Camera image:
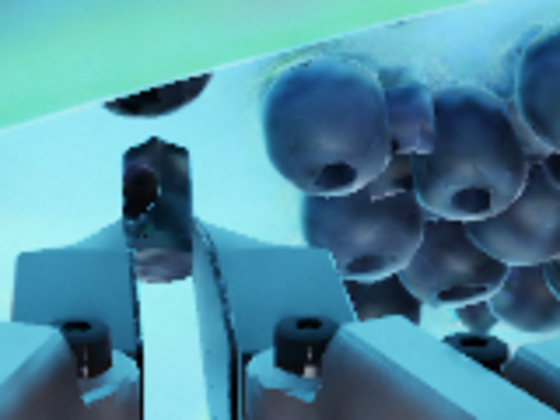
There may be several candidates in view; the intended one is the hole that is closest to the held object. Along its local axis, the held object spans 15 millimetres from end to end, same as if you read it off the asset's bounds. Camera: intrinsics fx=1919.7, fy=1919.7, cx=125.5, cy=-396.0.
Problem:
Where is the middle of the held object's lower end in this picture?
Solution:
(155, 141)
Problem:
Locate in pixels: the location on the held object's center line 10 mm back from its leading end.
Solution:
(158, 221)
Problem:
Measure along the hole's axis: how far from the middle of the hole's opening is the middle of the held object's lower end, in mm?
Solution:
3.2 mm
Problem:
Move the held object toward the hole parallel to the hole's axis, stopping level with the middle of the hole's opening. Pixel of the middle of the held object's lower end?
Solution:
(151, 116)
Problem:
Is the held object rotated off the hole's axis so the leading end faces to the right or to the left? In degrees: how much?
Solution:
5.4° right
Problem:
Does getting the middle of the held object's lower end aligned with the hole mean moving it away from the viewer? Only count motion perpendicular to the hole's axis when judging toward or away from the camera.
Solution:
No
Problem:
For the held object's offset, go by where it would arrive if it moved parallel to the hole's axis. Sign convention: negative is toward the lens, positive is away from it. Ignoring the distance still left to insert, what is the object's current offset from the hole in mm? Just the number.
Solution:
5.2
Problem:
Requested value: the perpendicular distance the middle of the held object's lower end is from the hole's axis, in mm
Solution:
5.3
